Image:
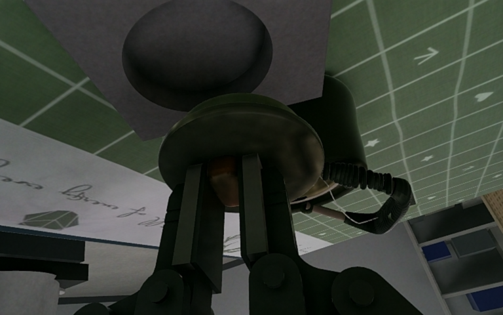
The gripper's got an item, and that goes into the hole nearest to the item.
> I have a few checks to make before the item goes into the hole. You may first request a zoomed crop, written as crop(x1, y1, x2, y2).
crop(70, 0, 380, 310)
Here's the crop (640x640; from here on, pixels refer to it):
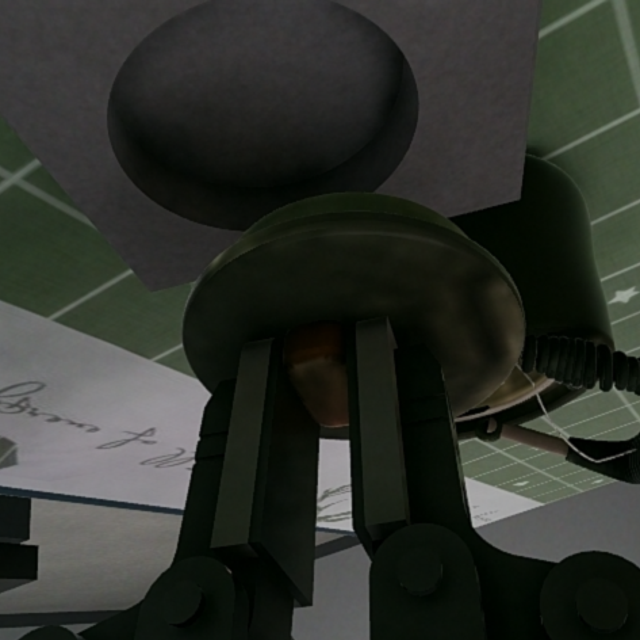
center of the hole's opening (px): (271, 135)
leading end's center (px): (354, 295)
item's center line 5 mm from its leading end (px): (354, 315)
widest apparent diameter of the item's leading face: 263 px
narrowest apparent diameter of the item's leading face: 181 px
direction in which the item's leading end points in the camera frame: [-0.04, -0.76, 0.65]
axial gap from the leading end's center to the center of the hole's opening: 33.9 mm
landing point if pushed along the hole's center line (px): (323, 162)
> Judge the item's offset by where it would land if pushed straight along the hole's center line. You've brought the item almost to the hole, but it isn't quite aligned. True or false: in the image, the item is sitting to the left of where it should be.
False
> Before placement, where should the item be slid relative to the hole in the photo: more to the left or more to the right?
It should be slid more to the left.
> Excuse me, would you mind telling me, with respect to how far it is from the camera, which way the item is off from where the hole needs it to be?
Too far from the camera
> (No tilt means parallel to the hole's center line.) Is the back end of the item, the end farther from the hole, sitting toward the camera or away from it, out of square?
Toward the camera
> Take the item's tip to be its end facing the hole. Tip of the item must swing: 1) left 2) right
1
